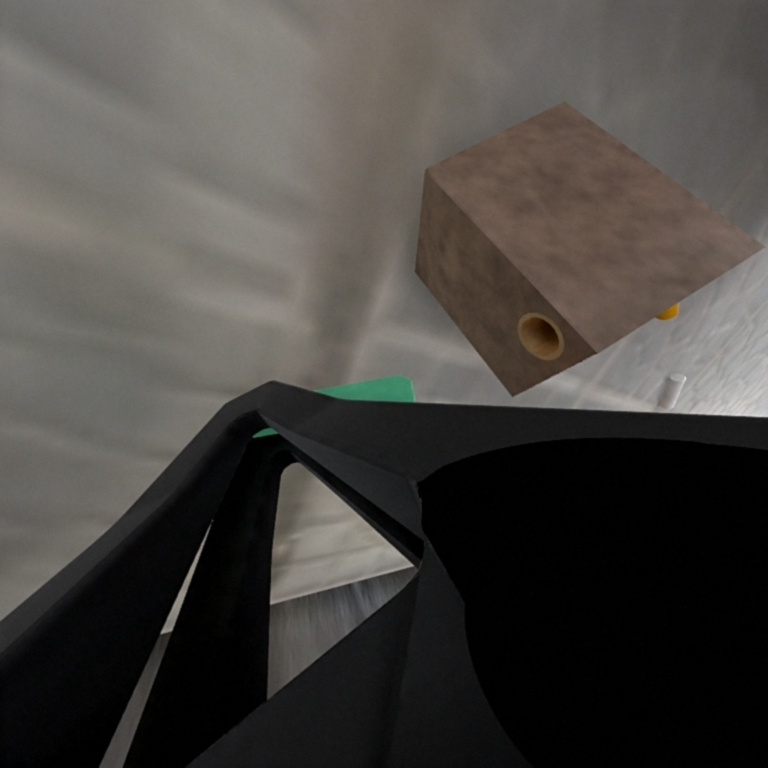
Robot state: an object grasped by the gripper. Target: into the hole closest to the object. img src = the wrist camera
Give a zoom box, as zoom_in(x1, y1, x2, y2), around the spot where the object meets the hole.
zoom_in(290, 170, 600, 480)
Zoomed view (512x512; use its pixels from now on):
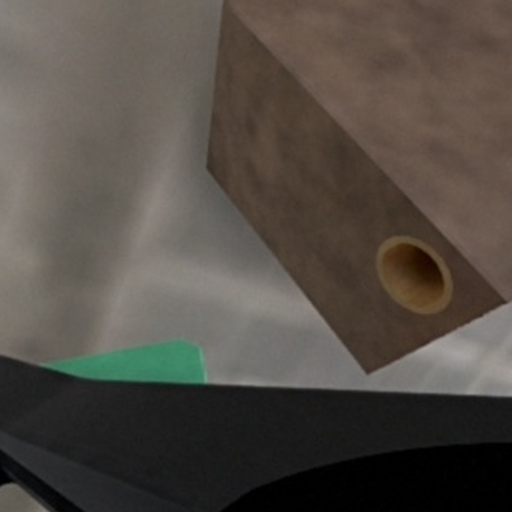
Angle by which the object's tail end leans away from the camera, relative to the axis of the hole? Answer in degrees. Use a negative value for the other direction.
16
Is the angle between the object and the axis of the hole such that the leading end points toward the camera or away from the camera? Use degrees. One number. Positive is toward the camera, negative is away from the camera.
16
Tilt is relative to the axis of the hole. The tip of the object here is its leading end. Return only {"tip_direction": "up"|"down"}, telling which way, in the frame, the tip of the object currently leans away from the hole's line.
{"tip_direction": "down"}
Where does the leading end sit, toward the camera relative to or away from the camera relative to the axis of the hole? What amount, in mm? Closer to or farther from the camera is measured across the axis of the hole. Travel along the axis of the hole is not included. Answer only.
away, 4.0 mm
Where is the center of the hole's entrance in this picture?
(410, 276)
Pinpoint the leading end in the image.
(202, 364)
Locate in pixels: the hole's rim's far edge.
(389, 287)
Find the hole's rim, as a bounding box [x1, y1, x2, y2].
[382, 243, 444, 307]
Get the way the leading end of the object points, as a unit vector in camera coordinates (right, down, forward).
[0.96, -0.18, -0.20]
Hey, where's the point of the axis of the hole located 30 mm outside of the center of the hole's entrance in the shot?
(229, 385)
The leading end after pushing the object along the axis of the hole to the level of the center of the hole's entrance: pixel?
(376, 261)
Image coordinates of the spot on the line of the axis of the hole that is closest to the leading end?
(224, 388)
